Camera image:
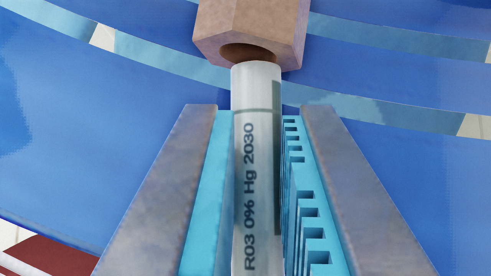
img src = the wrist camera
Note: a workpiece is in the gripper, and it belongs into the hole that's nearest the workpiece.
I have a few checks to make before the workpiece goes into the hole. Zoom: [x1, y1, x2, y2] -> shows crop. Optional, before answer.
[130, 10, 390, 270]
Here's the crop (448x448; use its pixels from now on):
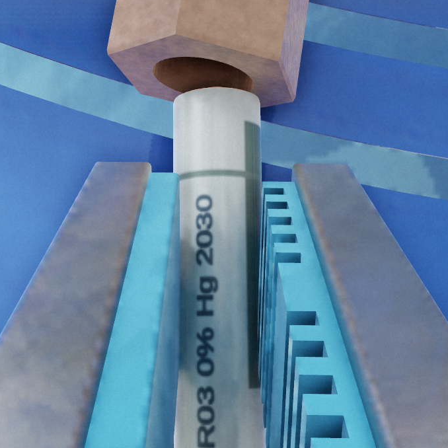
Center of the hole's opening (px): [202, 79]
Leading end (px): [216, 91]
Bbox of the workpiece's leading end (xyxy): [173, 76, 259, 103]
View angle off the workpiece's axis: 72°
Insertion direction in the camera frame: [0.16, -0.97, 0.20]

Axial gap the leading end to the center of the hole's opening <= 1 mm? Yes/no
Yes
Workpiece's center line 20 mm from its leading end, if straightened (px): [189, 255]
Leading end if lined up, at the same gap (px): [202, 83]
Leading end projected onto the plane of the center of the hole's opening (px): [217, 87]

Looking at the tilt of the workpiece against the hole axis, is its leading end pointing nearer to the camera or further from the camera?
Nearer

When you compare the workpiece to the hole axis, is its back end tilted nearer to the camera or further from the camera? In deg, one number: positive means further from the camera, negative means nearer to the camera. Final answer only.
3

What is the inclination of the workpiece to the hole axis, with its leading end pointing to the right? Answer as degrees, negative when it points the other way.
-9

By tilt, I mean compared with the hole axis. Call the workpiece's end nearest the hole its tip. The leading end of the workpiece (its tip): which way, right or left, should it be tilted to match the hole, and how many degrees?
Right, 9°

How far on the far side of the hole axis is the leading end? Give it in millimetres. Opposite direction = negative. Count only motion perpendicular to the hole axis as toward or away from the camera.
1.7

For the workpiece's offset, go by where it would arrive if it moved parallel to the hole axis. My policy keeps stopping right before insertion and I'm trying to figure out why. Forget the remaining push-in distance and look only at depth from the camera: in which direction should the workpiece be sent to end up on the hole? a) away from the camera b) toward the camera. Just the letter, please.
b
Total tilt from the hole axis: 10°
